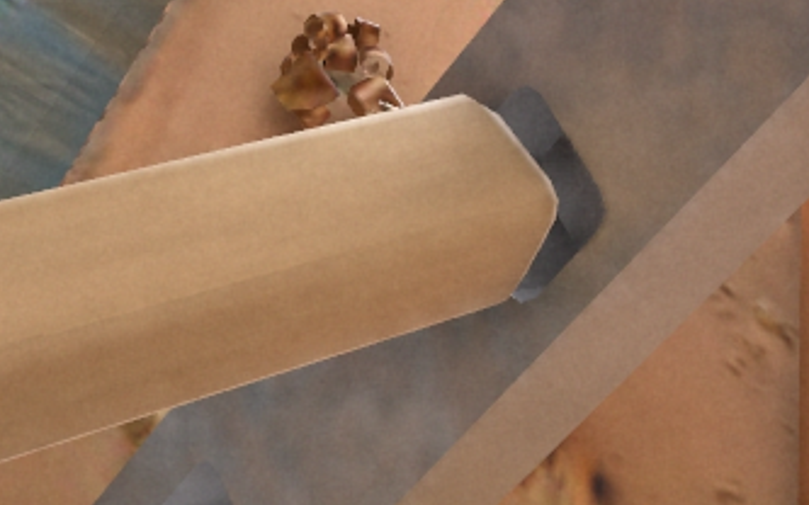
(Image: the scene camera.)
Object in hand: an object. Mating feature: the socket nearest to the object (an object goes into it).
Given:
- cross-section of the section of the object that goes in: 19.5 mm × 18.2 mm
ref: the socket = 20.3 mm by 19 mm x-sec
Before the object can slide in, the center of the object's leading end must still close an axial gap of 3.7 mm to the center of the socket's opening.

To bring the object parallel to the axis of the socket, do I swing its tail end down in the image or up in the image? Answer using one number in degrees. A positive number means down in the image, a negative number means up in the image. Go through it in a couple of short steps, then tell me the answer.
Leading end at (501, 193)
50 mm back along its center line: (91, 306)
If it were straight, that would be at (119, 223)
The difference has a component of 82.0 px down in the image
At about 10.79 px/mm, that's 82.0 / 10.79 = 7.6 mm
Its tail end leans asin(7.6 / 50) = 9° that way, so its leading end points up in the image
Answer: -9
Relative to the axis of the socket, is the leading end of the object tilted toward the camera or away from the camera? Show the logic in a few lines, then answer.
If it were straight, the object would be seen about 45° from end-on
It's seen about 53° from end-on
Its tail end leans 53 - 45 = 8° away from the camera, so its leading end points toward the camera
Answer: Toward
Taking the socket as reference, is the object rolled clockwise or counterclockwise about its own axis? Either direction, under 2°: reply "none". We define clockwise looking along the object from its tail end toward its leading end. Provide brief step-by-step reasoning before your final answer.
Across its leading end, its midline runs from (460, 138) to (545, 250)
Matched to the socket, that would run from (463, 132) to (541, 256)
So it's rolled about 6° counterclockwise
Answer: Counterclockwise
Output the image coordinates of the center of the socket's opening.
(524, 193)
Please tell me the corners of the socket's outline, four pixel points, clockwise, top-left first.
(528, 73), (614, 213), (520, 314), (440, 175)
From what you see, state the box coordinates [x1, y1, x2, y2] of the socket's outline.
[440, 73, 614, 314]
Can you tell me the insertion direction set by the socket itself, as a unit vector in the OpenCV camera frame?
[0.64, 0.02, 0.77]
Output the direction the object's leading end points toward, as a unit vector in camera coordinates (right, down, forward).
[0.72, -0.15, 0.68]
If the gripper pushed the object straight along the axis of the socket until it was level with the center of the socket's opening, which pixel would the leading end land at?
(524, 191)
